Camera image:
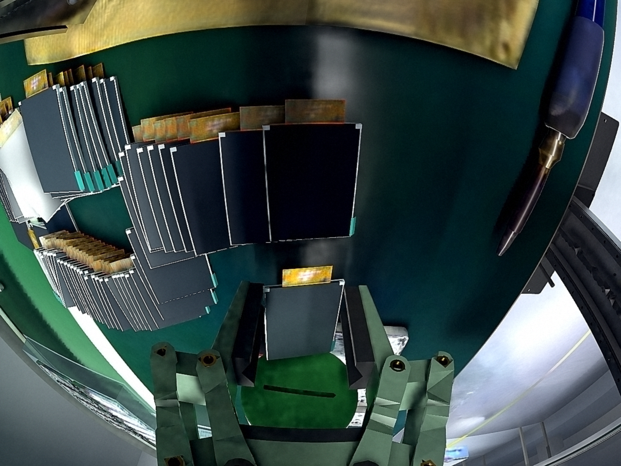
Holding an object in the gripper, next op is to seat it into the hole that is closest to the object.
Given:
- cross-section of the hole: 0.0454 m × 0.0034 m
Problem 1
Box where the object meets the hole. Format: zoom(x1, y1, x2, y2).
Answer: zoom(210, 270, 390, 450)
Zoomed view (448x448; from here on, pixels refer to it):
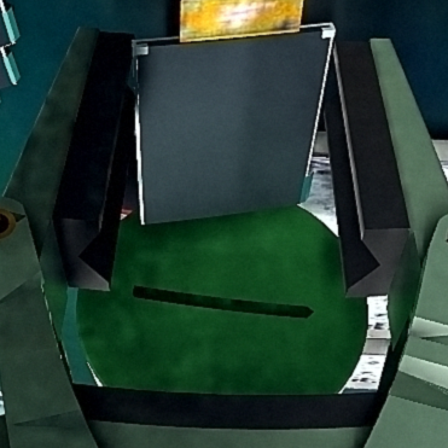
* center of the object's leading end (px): (226, 213)
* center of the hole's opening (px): (222, 303)
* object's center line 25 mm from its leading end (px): (230, 151)
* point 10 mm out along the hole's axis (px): (223, 288)
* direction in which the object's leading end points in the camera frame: [-0.06, 0.87, 0.48]
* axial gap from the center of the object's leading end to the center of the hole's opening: 6.3 mm
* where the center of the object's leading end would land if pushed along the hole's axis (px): (225, 224)
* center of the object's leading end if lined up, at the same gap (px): (223, 294)

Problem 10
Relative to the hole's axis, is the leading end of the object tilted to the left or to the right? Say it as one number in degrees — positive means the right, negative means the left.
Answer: 0

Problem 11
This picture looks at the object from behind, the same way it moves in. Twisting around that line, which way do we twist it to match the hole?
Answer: Clockwise.

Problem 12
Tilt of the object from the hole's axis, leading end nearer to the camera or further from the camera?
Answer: nearer

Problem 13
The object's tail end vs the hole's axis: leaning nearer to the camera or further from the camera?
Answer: further

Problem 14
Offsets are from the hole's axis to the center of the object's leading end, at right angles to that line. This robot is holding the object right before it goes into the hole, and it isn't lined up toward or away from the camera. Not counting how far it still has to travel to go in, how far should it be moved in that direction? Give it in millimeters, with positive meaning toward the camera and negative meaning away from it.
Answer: +23.6 mm

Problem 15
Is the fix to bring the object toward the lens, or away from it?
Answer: Toward the lens, 23.6 mm.

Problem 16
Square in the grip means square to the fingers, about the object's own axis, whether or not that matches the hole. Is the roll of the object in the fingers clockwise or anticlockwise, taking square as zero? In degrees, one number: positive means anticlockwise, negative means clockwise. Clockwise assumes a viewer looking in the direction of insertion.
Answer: 13
